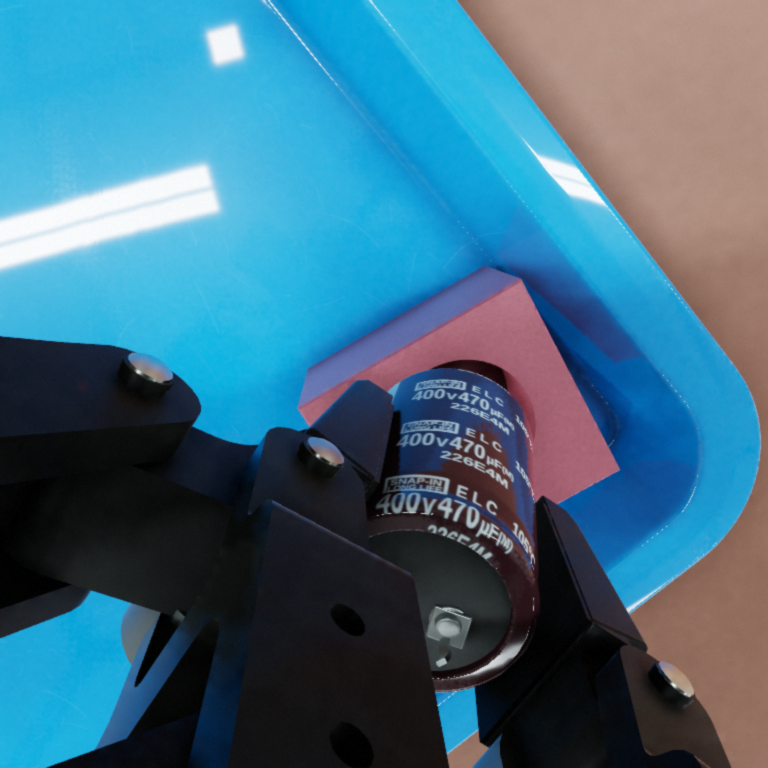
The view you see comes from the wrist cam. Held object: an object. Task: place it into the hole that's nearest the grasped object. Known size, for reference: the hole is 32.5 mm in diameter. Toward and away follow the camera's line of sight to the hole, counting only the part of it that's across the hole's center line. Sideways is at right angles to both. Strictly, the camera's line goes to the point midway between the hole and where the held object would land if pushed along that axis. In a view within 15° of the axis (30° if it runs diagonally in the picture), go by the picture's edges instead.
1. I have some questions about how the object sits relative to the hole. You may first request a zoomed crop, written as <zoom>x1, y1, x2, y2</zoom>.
<zoom>210, 230, 650, 670</zoom>
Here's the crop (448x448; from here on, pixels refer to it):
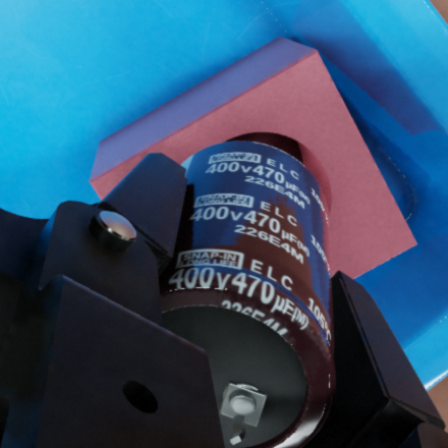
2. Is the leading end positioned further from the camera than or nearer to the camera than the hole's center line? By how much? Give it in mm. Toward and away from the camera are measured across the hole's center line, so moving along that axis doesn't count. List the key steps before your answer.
Leading end at [243, 215], hole at [258, 204]
Gap along the axis ≈ 19.5 mm
Pushed straight in, it lands at [230, 185]
Its miss has a component of 28.5 px nearer to the camera
Scale that way ≈ 4.31 px/mm
Offset = 28.5 / 4.31 = 6.6 mm
Final answer: Nearer, 6.6 mm
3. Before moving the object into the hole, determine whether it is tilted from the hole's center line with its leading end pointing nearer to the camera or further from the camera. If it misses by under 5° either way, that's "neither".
neither
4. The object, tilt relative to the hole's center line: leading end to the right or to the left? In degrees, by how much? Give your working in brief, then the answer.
Leading end at [243, 215]
30 mm back along its center line: [226, 309]
If it were straight, that would be at [273, 280]
The difference has a component of 55.5 px to the left
At about 6.65 px/mm, that's 55.5 / 6.65 = 8.3 mm
Its back end leans asin(8.3 / 30) = 16° that way, so its leading end points to the right
Final answer: Right, 16°
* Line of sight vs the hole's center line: 20°
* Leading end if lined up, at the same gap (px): [275, 235]
